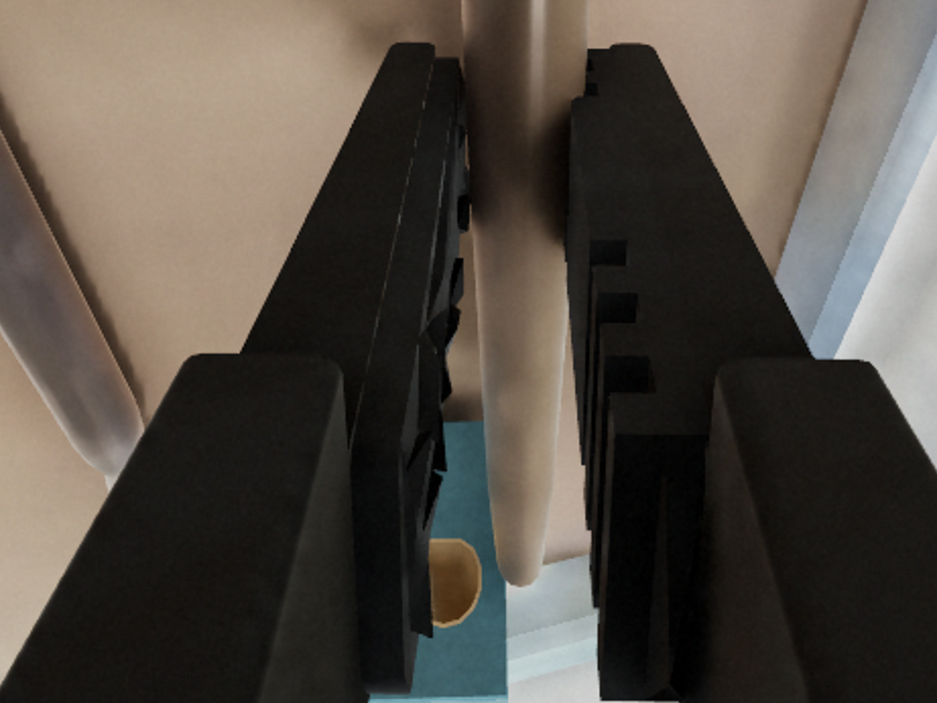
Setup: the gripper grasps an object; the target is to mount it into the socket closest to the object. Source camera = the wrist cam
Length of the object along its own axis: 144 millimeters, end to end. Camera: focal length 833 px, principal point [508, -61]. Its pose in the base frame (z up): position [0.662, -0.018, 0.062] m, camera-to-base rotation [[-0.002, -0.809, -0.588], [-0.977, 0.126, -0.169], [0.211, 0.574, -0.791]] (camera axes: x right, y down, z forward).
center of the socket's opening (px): [444, 579]
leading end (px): [519, 564]
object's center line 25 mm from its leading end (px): [520, 459]
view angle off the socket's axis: 17°
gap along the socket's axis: 4.0 mm
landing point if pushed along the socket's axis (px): [519, 575]
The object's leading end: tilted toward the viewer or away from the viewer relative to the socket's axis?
toward
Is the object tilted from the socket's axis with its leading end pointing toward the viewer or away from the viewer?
toward
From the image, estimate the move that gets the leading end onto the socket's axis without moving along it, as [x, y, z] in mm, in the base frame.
[0.0, 9.5, -1.7]
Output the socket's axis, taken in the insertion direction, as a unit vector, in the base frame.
[-1.00, 0.00, 0.00]
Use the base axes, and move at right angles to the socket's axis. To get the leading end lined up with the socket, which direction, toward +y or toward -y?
+y
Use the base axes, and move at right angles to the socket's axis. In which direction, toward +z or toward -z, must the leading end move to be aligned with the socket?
-z
